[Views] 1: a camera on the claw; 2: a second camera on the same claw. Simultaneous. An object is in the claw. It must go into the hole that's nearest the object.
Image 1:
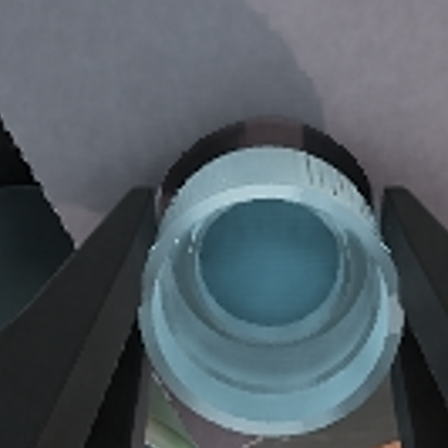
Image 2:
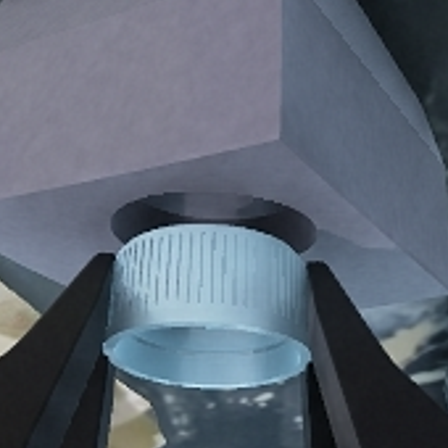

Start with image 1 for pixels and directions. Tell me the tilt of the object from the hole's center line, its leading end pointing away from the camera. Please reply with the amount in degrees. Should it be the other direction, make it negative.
-6
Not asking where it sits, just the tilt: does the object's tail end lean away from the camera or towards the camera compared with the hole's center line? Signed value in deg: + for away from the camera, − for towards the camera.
6
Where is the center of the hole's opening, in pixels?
(266, 234)
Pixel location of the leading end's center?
(268, 249)
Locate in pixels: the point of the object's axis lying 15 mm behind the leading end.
(269, 307)
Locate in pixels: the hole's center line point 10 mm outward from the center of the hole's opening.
(267, 260)
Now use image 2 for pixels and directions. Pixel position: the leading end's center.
(210, 264)
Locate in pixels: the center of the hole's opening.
(213, 234)
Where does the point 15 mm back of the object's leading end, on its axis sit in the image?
(207, 352)
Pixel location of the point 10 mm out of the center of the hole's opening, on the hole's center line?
(210, 292)
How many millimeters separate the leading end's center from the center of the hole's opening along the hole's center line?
5.4 mm
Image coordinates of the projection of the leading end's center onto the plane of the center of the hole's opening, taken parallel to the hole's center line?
(211, 233)
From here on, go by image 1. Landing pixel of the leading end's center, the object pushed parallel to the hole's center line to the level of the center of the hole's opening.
(268, 235)
